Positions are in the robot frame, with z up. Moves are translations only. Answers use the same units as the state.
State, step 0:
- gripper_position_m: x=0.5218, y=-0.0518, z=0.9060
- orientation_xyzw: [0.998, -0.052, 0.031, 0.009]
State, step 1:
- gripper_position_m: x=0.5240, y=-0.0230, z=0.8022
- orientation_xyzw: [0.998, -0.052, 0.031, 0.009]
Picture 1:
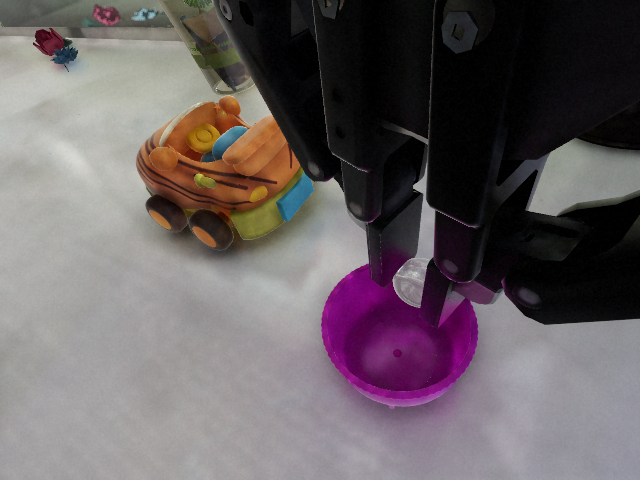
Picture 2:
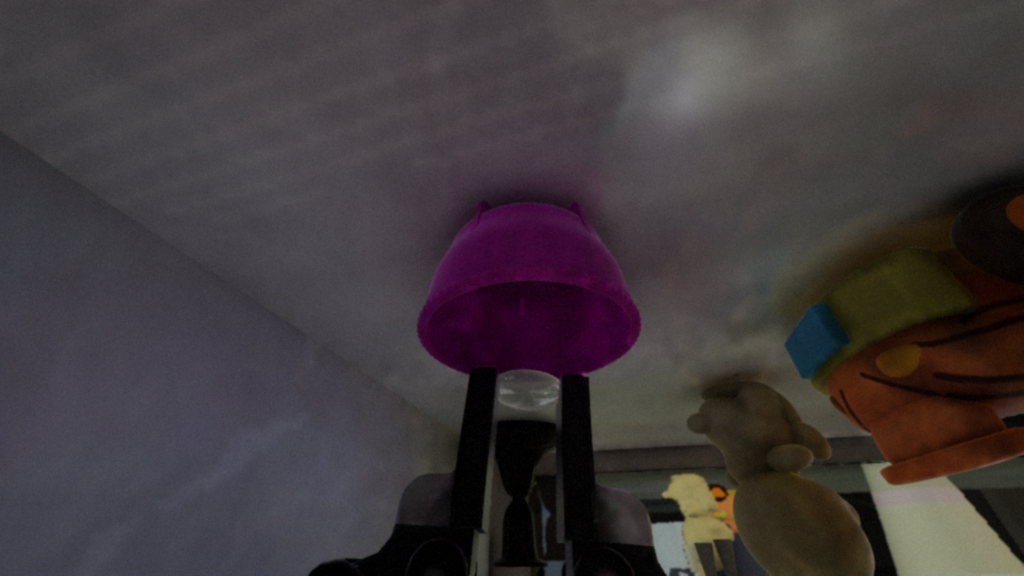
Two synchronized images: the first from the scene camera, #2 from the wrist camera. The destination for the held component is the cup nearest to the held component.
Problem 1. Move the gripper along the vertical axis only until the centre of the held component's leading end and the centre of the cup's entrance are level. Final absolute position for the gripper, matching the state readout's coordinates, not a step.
x=0.5240, y=-0.0230, z=0.7972
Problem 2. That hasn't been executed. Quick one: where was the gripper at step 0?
x=0.5218, y=-0.0518, z=0.9060
